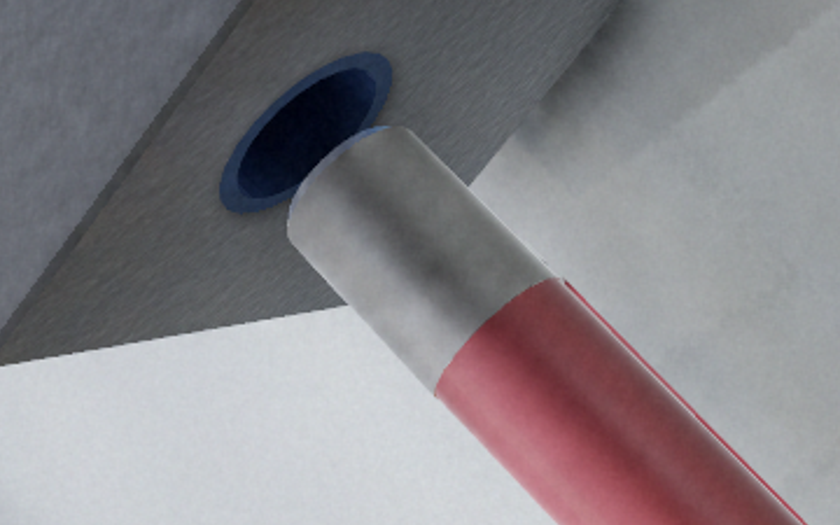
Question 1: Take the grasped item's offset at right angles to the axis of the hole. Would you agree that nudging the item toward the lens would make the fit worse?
Yes
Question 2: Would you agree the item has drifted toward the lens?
Yes
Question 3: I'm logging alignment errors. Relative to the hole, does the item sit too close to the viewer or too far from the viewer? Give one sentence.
It sits too close to the viewer.
